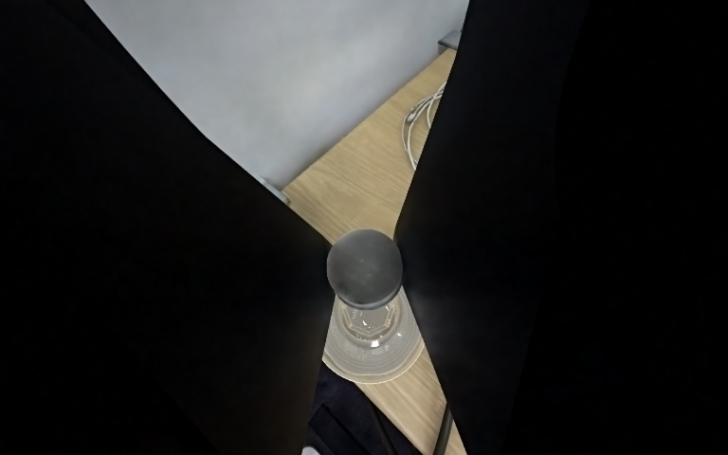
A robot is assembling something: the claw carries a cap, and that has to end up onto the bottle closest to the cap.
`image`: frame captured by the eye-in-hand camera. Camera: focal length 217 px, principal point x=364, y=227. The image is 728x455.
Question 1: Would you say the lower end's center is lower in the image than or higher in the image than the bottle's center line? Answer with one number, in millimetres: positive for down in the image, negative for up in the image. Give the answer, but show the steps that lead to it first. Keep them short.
Lower end at x=366, y=271, bottle at x=368, y=305
Gap along the axis ≈ 6.5 mm
Pushed straight on, it lands at x=366, y=274
Its miss has a component of 31.0 px up in the image
Scale that way ≈ 2.53 px/mm
Offset = 31.0 / 2.53 = 12.3 mm
Answer: -12.3
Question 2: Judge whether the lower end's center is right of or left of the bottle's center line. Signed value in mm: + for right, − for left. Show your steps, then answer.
Lower end at x=366, y=271, bottle at x=368, y=305
Gap along the axis ≈ 6.5 mm
Pushed straight on, it lands at x=366, y=274
Its miss has a component of 1.4 px left
Scale that way ≈ 2.46 px/mm
Offset = 1.4 / 2.46 = 0.6 mm
Answer: -0.6
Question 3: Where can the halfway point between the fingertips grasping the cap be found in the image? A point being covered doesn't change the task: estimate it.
x=362, y=253
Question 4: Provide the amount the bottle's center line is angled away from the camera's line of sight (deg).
4
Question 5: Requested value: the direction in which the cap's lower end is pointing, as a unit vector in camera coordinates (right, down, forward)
[0.09, 0.41, 0.91]
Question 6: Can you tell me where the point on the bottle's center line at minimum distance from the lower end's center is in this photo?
x=368, y=304
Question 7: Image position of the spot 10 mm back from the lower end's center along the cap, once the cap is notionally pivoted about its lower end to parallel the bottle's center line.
x=366, y=264
